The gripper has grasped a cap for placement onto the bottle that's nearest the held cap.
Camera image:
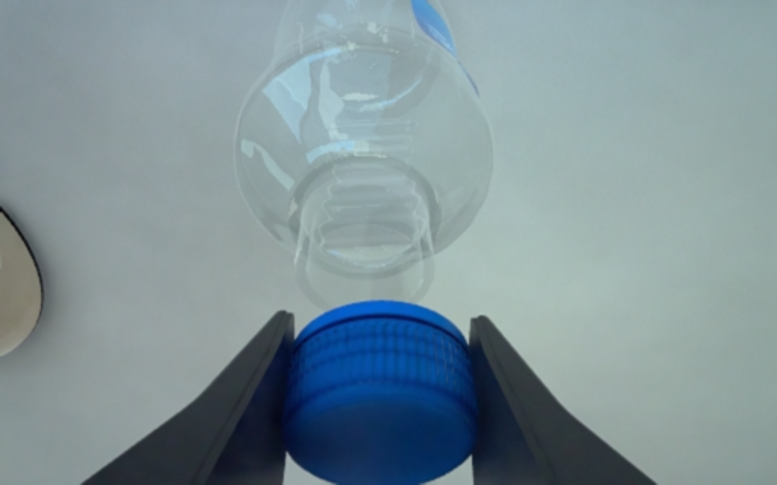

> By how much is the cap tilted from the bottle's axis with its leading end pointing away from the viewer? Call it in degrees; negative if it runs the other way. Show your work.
If it were straight, the cap would be seen about 50° from end-on
It's seen about 53° from end-on
Its tail end leans 53 - 50 = 3° away from the viewer, so its leading end points toward the viewer
Final answer: -3

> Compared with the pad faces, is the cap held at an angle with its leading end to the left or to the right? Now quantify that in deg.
2° left

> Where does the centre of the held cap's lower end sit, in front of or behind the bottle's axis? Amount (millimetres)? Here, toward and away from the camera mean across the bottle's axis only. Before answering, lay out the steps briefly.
Leading end at (380, 361), bottle at (365, 272)
Gap along the axis ≈ 13.6 mm
Pushed straight on, it lands at (378, 307)
Its miss has a component of 34.6 px away from the viewer
Scale that way ≈ 3.78 px/mm
Offset = 34.6 / 3.78 = 9.2 mm
Final answer: 9.2 mm behind

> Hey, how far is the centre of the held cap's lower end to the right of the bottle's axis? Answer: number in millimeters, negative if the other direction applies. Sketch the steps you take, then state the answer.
Leading end at (380, 361), bottle at (365, 272)
Gap along the axis ≈ 13.6 mm
Pushed straight on, it lands at (378, 307)
Its miss has a component of 13.5 px to the right
Scale that way ≈ 5.15 px/mm
Offset = 13.5 / 5.15 = 2.6 mm
Final answer: 2.6

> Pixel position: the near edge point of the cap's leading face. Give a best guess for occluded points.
(380, 299)

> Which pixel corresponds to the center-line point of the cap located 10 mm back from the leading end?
(380, 410)

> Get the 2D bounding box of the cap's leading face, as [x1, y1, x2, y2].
[290, 299, 469, 410]

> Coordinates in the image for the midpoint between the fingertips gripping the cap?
(387, 344)

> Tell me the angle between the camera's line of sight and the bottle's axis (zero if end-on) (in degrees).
41

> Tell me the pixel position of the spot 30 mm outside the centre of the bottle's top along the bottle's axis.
(364, 409)

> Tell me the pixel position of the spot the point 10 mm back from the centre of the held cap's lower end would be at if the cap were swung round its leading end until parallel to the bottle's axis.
(381, 409)
